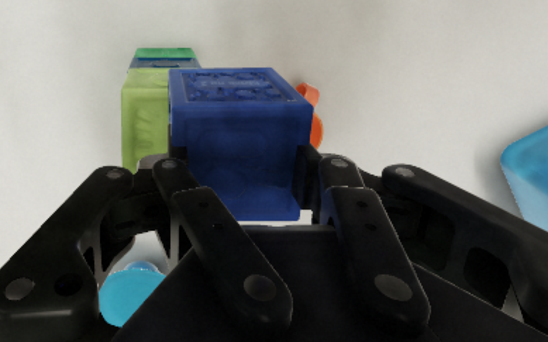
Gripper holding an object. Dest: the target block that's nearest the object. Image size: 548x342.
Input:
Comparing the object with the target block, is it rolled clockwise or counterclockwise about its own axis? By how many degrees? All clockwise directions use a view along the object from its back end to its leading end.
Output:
counterclockwise, 1°

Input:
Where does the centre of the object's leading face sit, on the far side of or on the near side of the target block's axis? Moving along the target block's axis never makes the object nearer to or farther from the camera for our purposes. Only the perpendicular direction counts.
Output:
near side

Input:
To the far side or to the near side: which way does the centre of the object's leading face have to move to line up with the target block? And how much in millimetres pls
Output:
far side, 6 mm

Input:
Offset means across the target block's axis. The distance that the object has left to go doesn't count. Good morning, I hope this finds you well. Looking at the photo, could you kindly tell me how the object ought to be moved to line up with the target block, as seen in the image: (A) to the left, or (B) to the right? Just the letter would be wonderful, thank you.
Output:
A

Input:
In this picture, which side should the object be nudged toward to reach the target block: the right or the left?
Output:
It should be nudged toward the left.

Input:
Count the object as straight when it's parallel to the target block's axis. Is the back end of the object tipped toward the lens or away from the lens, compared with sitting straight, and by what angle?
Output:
Away from the lens, 4°
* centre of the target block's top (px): [169, 135]
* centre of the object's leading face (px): [218, 114]
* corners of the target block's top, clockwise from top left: [119, 89], [220, 89], [216, 178], [122, 177]
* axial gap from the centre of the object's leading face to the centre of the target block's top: 3 mm
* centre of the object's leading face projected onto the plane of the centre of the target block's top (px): [217, 112]
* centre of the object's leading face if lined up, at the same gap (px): [169, 137]
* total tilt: 4°
